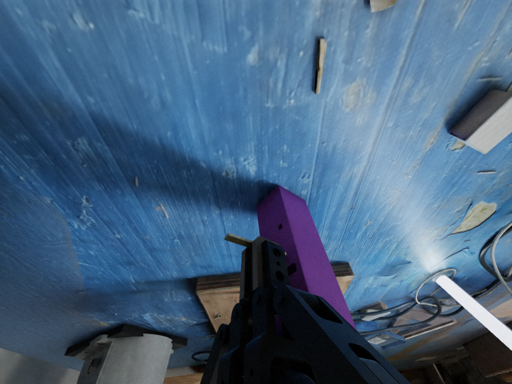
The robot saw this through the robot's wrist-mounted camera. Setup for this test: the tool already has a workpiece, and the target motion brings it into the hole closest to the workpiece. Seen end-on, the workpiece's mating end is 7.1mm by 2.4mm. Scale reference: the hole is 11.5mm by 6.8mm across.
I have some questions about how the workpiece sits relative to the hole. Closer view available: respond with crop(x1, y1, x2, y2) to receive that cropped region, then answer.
crop(230, 220, 330, 320)
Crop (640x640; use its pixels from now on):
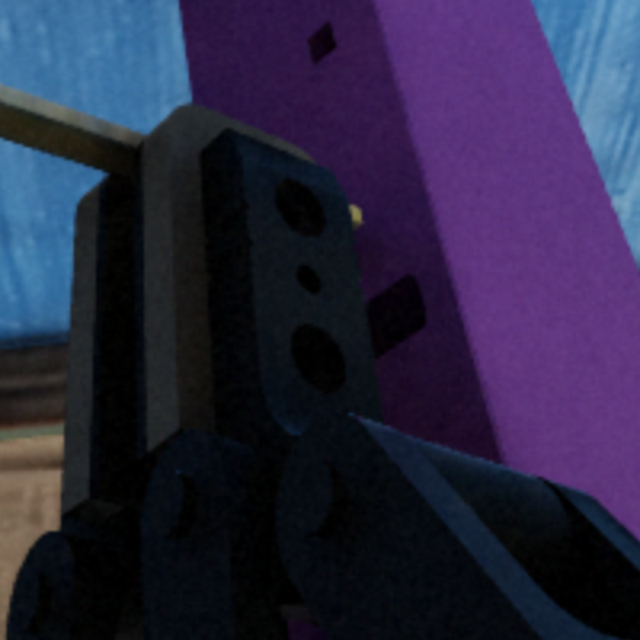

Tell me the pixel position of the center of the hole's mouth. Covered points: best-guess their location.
(386, 319)

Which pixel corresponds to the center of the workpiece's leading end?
(350, 228)

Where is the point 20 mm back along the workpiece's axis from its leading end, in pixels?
(217, 184)

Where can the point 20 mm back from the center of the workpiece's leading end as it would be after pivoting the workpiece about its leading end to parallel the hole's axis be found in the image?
(225, 181)

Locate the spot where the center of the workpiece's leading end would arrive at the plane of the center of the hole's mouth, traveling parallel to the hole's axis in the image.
(360, 232)

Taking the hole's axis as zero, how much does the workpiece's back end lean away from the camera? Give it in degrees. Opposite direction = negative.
4

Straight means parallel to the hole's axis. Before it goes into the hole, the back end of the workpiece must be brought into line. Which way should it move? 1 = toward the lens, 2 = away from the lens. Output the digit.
1

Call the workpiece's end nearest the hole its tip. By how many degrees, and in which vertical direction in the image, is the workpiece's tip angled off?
2° up

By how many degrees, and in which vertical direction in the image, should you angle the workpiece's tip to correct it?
2° down

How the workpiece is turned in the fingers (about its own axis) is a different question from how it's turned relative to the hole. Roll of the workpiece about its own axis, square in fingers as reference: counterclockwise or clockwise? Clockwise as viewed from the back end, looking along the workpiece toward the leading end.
Clockwise

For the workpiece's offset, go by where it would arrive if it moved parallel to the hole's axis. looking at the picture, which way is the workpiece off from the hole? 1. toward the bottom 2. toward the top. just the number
2

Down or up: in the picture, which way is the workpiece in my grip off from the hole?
up

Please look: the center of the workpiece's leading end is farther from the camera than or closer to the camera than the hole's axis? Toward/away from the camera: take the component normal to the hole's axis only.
Farther
